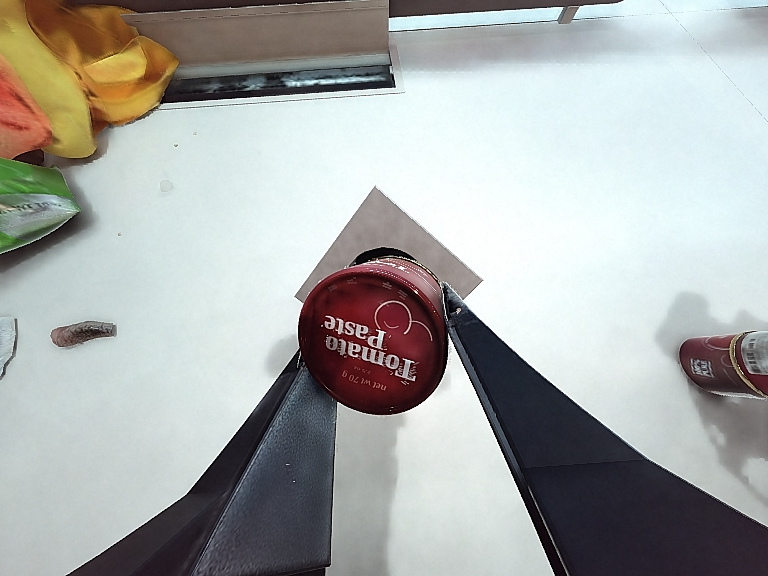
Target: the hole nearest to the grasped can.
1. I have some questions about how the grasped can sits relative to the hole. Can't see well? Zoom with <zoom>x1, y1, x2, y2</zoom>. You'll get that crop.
<zoom>310, 220, 500, 410</zoom>
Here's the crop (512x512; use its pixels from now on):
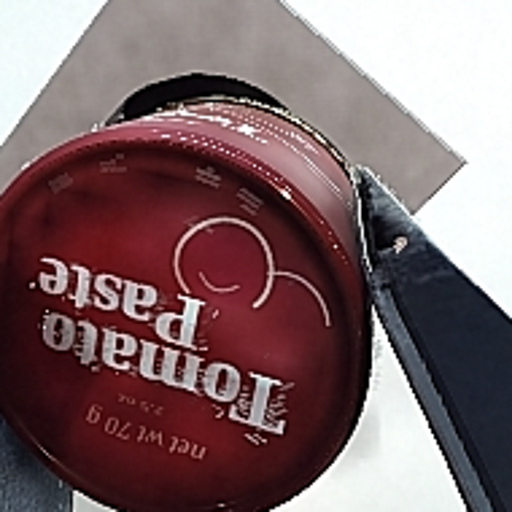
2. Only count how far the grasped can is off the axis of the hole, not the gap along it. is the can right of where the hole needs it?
yes
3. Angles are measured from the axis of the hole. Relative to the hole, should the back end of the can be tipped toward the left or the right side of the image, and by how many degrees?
Toward the right side, 10 degrees
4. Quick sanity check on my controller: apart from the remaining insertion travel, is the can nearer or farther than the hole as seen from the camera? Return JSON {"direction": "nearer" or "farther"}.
{"direction": "nearer"}
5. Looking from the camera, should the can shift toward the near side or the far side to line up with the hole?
Far side
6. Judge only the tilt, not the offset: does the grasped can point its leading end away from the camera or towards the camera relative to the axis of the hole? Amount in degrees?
4° away
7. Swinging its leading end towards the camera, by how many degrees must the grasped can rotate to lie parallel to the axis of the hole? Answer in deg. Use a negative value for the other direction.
4
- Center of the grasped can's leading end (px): (220, 247)
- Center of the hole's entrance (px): (204, 190)
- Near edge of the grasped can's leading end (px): (255, 99)
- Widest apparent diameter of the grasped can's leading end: 304 px
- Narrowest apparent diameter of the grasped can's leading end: 281 px
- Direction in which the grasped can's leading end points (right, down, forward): [0.26, -0.20, 0.95]
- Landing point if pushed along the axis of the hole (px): (230, 183)
